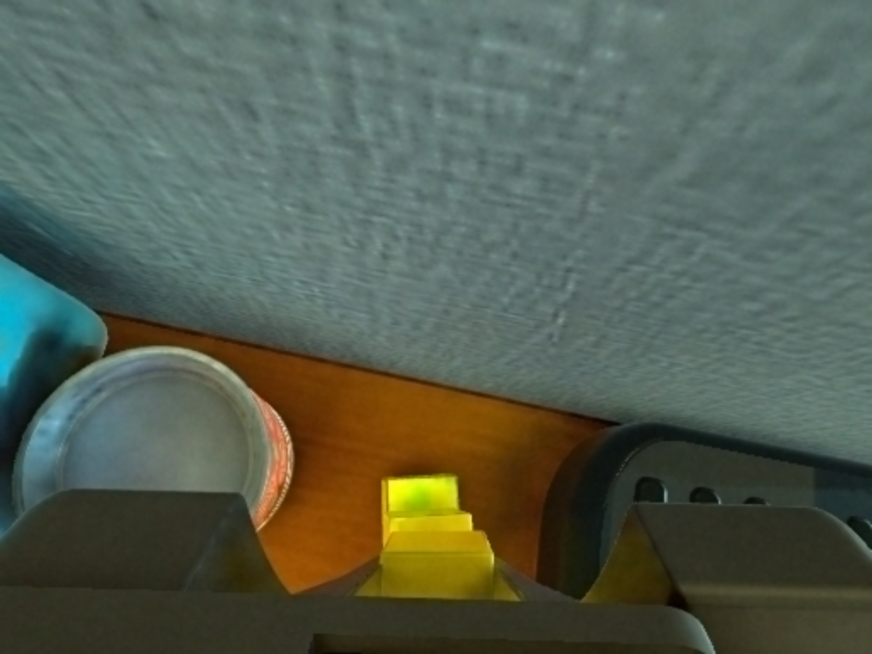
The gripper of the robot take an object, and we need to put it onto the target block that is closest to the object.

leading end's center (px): [438, 579]
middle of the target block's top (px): [432, 563]
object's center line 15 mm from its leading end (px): [437, 594]
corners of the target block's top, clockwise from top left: [388, 517], [472, 511], [478, 610], [390, 619]
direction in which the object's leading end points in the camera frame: [0.01, 0.19, 0.98]
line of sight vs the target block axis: 13 degrees
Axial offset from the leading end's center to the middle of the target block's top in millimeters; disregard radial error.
Can't tell exactly from nearly end-on: probably 0 to 20 mm. A look from the side would help.
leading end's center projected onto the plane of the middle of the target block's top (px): [431, 571]
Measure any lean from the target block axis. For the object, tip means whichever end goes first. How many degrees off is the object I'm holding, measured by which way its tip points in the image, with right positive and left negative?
10°
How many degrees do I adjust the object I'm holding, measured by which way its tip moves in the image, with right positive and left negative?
-10°
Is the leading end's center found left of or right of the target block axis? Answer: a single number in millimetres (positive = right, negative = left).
-0.6
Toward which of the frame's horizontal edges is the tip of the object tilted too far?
Toward the top edge
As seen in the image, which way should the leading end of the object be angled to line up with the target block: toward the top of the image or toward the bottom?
bottom
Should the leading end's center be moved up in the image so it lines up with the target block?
yes
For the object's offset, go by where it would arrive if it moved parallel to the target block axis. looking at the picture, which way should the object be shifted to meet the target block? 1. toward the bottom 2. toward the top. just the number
2
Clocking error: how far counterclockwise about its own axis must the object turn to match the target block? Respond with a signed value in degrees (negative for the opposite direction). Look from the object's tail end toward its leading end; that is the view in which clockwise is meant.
2
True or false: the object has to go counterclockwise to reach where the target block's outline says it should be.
True.
